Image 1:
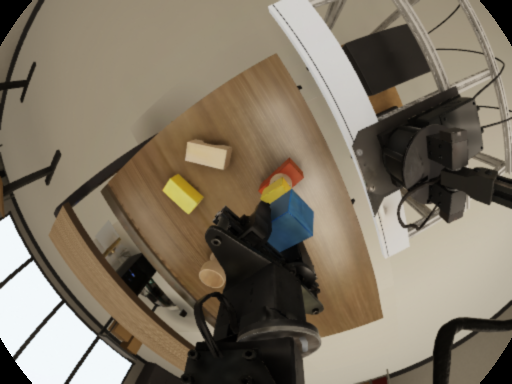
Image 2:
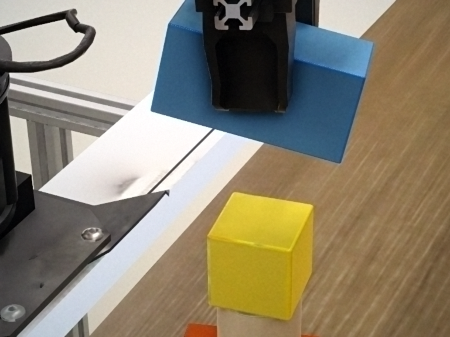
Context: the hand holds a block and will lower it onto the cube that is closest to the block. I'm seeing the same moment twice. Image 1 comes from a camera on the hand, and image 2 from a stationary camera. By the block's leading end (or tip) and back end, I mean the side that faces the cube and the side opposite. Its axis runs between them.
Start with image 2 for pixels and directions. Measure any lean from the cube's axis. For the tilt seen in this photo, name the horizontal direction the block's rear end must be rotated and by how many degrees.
Left, 12°
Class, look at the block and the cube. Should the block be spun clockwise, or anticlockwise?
clockwise
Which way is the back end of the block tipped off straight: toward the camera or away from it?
The back end is tipped away from the camera.
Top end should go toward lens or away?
toward
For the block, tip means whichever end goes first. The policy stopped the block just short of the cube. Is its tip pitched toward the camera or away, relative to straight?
Its tip is pitched toward the camera.
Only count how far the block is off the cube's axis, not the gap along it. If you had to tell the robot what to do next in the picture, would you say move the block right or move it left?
I'd say move it right.
